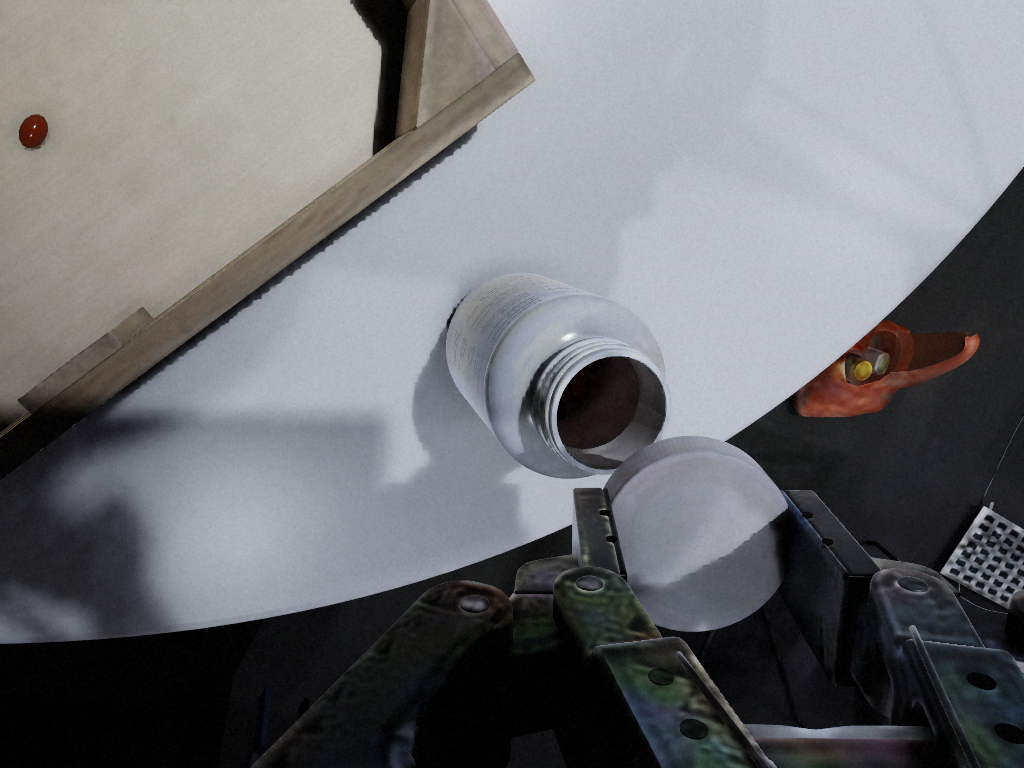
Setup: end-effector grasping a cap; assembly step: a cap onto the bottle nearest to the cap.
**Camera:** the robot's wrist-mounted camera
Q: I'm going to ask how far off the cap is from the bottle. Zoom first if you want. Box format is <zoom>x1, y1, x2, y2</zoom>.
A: <zoom>420, 230, 890, 700</zoom>
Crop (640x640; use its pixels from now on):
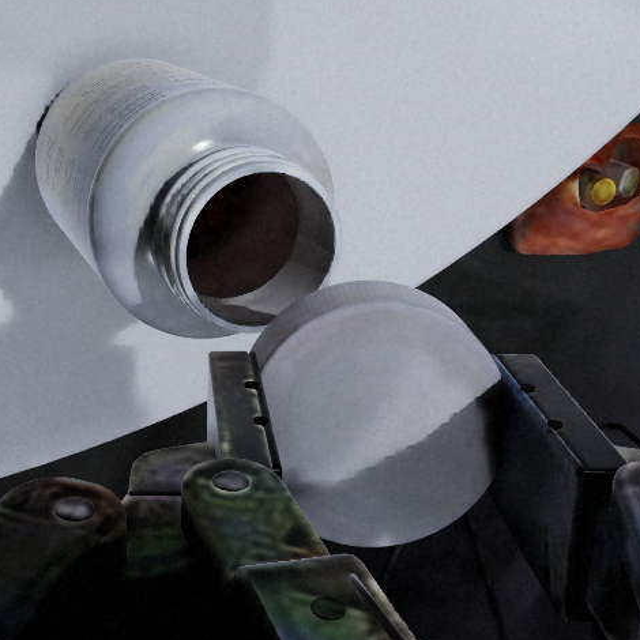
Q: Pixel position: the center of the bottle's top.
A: (262, 250)
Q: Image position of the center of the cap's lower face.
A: (362, 400)
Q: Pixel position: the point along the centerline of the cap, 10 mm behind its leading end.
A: (376, 426)
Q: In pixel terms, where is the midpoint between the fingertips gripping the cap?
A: (363, 409)
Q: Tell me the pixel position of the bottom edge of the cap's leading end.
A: (356, 515)
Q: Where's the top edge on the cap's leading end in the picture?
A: (369, 279)
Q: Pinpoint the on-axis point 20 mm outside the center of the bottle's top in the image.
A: (305, 281)
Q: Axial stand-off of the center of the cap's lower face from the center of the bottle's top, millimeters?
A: 42.9 mm
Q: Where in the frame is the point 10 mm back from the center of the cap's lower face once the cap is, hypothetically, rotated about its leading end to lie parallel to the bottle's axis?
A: (394, 427)
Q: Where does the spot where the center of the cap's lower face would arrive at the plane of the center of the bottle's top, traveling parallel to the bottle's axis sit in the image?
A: (259, 311)
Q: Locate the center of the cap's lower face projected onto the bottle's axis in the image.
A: (368, 326)
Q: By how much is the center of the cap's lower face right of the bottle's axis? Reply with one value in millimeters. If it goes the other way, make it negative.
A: -0.1
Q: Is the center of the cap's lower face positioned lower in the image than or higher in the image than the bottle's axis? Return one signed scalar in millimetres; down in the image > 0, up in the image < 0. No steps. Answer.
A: 12.5
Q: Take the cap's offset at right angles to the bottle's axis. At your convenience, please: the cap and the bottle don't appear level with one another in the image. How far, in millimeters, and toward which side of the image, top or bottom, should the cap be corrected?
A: Toward the top, 12.5 mm
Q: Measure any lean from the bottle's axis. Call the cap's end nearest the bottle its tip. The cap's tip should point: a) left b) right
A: a
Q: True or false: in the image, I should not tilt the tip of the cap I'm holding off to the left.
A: False
